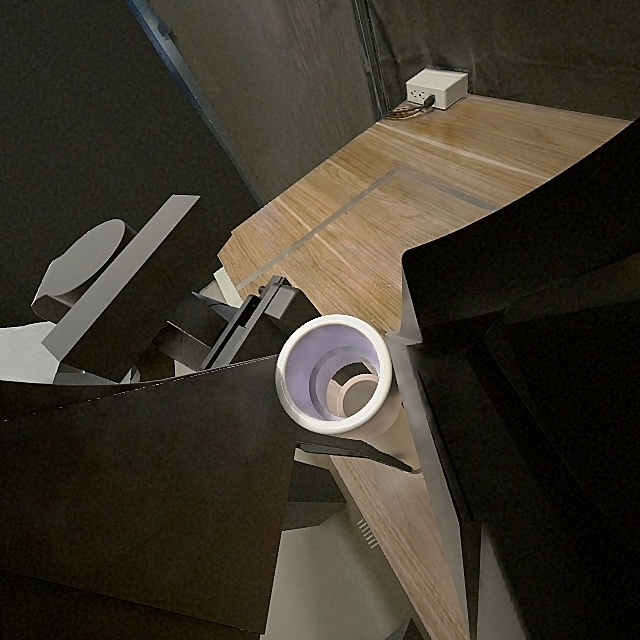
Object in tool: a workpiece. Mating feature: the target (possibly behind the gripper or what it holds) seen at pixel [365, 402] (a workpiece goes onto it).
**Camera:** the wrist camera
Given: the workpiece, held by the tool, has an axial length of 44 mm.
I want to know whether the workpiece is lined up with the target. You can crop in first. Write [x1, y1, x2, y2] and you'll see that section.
[280, 310, 430, 460]
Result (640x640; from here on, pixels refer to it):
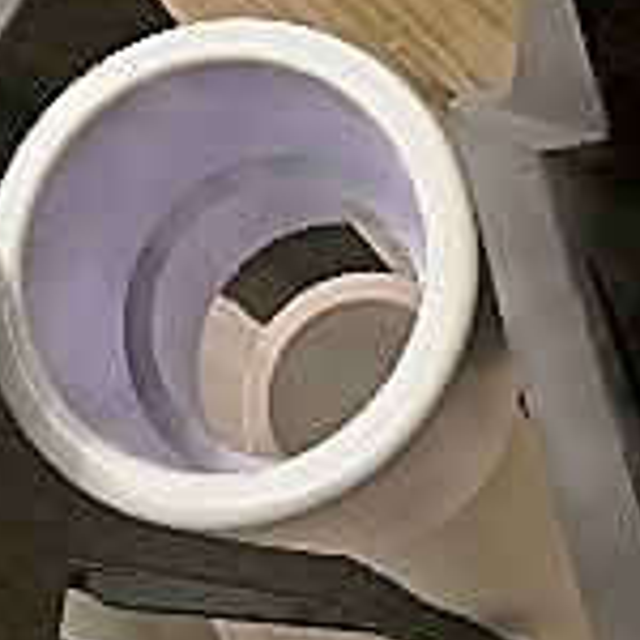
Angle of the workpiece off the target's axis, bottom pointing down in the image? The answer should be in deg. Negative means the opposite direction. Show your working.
Bottom at (337, 363)
30 mm back along its center line: (263, 296)
If it were straight, that would be at (233, 247)
The difference has a component of 51.4 px down in the image
At about 12.55 px/mm, that's 51.4 / 12.55 = 4.1 mm
Its upper end leans asin(4.1 / 30) = 8° that way, so its bottom points up in the image
Answer: -8
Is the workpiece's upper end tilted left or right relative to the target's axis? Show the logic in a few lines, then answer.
Bottom at (337, 363)
30 mm back along its center line: (263, 296)
If it were straight, that would be at (233, 247)
The difference has a component of 26.1 px right
At about 12.76 px/mm, that's 26.1 / 12.76 = 2.0 mm
Its upper end leans asin(2.0 / 30) = 4° that way, so its bottom points left
Answer: right
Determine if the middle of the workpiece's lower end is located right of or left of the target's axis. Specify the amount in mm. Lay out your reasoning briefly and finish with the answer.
Bottom at (337, 363), target at (364, 395)
Gap along the axis ≈ 11.4 mm
Pushed straight on, it lands at (366, 396)
Its miss has a component of 2.4 px right
Scale that way ≈ 9.61 px/mm
Offset = 2.4 / 9.61 = 0.2 mm
Answer: right, 0.2 mm
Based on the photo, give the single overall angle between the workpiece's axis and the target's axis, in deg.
9°
